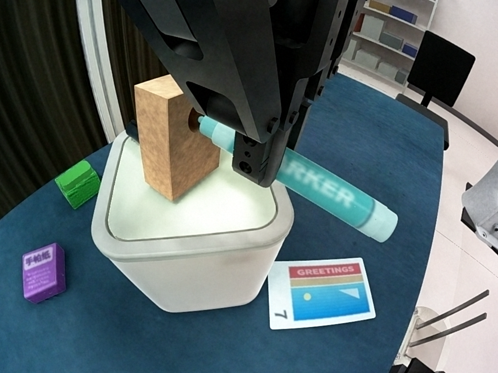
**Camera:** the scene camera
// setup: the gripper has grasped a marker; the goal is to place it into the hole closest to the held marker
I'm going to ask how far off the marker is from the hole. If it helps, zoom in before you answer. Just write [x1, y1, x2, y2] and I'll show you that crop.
[160, 60, 260, 160]
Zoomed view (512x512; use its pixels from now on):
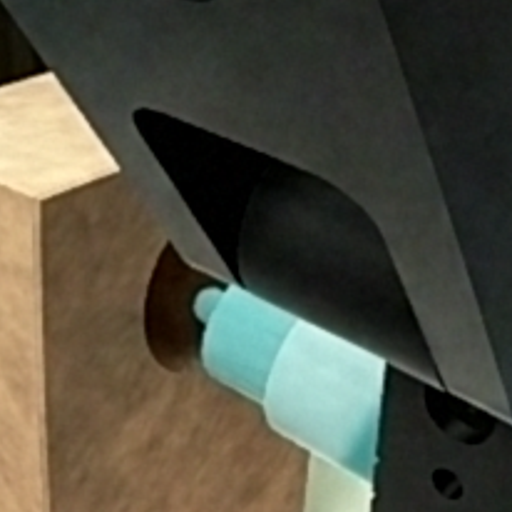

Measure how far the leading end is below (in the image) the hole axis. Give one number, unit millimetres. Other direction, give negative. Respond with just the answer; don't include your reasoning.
2.2

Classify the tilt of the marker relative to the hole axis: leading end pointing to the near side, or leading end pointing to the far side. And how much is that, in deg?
Near side, 4°

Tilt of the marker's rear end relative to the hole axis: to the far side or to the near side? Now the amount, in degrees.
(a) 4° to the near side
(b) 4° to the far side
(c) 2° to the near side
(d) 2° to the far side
b

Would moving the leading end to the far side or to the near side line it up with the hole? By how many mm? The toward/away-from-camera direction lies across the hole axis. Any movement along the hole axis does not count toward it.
Far side, 2.9 mm

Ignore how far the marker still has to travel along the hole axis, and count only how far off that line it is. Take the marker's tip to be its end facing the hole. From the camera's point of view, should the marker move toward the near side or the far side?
Toward the far side.

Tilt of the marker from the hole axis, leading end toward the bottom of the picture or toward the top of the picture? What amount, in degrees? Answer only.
Up, 3°

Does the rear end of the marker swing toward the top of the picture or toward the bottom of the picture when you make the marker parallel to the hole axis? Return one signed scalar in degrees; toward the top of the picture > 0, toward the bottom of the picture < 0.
3

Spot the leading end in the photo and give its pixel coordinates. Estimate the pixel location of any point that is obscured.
(198, 298)

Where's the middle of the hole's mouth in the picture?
(211, 283)

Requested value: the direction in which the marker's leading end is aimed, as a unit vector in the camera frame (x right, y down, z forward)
[-0.83, -0.51, 0.24]

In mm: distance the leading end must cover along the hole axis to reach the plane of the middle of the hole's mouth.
1.3 mm

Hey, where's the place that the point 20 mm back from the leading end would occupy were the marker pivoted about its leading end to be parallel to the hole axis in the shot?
(340, 364)

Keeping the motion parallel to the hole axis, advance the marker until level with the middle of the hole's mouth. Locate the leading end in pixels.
(190, 294)
